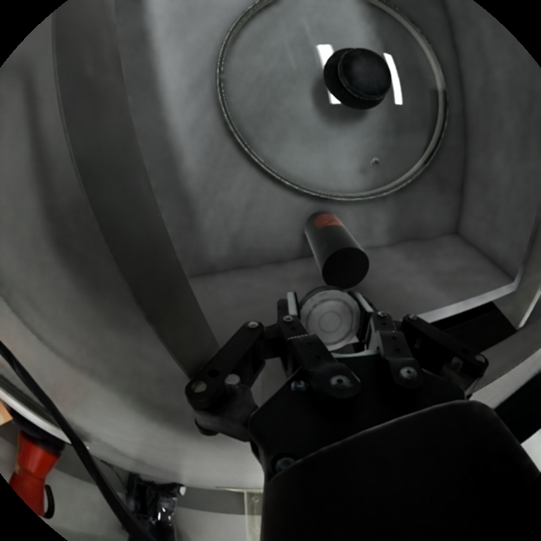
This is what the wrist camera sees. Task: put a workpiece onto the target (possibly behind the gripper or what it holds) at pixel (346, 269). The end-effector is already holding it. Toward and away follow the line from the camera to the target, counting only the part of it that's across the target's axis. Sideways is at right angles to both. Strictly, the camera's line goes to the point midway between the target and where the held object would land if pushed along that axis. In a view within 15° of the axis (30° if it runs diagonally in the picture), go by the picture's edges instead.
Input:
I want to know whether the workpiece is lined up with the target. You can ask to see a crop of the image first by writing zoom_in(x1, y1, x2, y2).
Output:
zoom_in(240, 210, 420, 390)
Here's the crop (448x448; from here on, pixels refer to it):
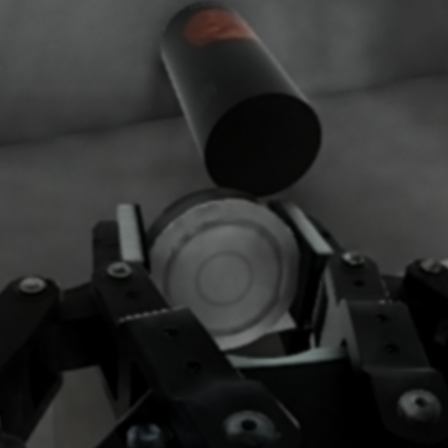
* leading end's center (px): (213, 261)
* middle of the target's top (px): (264, 148)
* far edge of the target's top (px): (280, 192)
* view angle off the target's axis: 38 deg
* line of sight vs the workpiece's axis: 24 deg
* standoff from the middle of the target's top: 39.9 mm
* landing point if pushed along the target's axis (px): (186, 174)
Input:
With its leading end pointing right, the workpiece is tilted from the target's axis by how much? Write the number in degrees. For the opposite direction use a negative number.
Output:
-8
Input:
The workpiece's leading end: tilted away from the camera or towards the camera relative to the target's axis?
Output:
away
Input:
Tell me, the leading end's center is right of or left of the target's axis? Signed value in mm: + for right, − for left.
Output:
-26.2
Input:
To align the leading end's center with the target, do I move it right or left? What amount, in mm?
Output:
right, 26.2 mm
